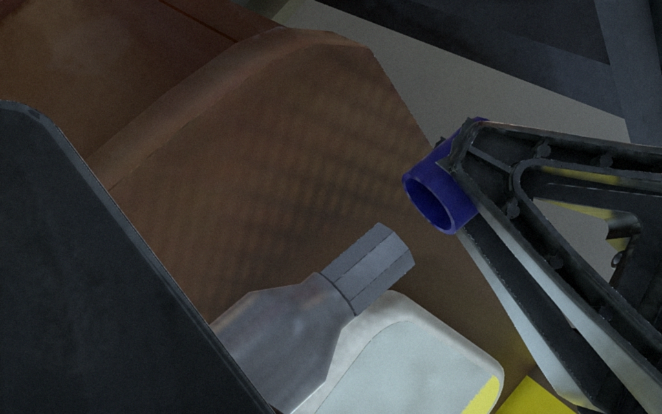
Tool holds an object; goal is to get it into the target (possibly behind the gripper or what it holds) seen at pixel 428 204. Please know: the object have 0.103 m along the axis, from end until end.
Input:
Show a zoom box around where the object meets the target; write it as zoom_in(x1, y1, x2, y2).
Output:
zoom_in(220, 80, 530, 390)
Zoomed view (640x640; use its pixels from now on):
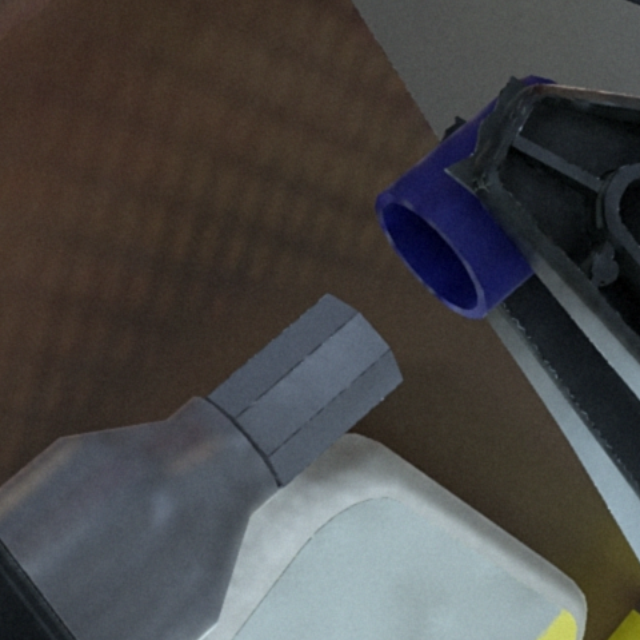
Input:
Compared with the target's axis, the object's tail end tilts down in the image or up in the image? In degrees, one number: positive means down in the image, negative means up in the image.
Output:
1
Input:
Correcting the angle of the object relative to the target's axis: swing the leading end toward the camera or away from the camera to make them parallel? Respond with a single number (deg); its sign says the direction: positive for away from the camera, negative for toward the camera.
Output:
-4
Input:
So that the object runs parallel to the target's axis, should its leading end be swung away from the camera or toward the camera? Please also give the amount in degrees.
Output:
toward, 4 degrees
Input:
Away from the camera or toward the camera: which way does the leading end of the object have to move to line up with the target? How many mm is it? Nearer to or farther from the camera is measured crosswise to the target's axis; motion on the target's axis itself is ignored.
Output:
toward, 4.9 mm
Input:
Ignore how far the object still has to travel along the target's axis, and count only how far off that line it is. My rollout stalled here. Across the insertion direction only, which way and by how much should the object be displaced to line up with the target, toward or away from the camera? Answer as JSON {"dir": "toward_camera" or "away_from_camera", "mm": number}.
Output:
{"dir": "toward_camera", "mm": 4.9}
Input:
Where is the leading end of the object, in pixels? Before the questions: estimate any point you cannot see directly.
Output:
[359, 340]
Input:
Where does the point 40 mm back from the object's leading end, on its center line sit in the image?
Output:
[88, 579]
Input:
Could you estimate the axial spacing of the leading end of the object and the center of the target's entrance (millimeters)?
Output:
11.2 mm
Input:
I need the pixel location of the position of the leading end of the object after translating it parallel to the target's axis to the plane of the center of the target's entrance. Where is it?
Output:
[432, 280]
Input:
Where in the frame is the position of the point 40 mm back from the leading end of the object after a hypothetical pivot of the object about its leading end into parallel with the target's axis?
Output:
[82, 573]
